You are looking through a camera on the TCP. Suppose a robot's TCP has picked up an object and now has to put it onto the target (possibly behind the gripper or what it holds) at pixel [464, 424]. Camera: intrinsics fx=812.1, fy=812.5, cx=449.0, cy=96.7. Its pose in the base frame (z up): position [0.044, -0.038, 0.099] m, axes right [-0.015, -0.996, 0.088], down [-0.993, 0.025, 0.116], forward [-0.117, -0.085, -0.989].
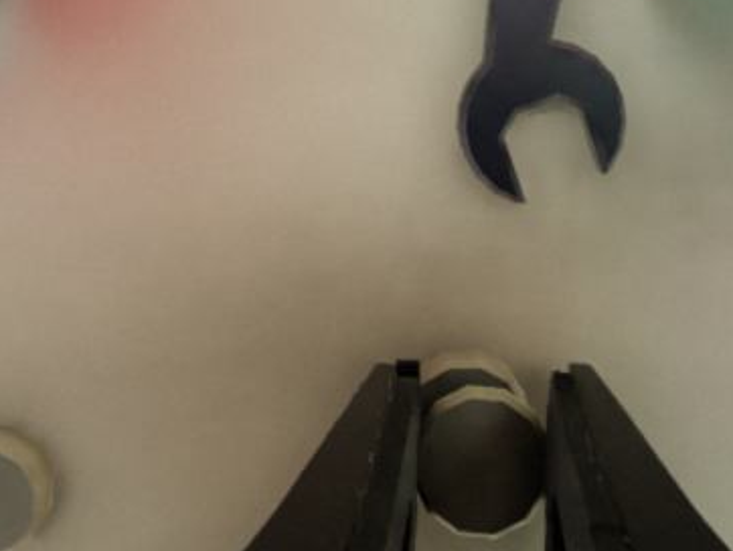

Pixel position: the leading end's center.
[481, 453]
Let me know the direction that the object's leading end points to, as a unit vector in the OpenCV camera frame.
[0.03, 0.14, 0.99]
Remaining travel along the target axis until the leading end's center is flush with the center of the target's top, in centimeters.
0.4 cm
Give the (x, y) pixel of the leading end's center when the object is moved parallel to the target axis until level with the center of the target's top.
[477, 437]
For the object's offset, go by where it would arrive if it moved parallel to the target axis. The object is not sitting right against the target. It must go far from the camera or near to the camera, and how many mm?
Near to the camera, by 2 mm.
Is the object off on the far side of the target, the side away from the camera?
Yes
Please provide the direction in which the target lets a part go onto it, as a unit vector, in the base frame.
[0.00, 0.00, -1.00]
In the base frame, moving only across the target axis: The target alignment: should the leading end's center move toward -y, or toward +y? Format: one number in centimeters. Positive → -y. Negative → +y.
-0.2
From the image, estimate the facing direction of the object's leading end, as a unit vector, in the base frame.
[-0.25, -0.11, -0.96]
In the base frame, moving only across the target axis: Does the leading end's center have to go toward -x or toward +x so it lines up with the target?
+x
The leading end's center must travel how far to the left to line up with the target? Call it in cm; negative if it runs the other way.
+0.1
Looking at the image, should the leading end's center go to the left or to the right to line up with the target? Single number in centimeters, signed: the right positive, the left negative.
-0.1
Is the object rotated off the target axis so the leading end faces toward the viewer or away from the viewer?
away
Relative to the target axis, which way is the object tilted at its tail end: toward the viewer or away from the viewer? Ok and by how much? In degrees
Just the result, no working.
toward, 16°
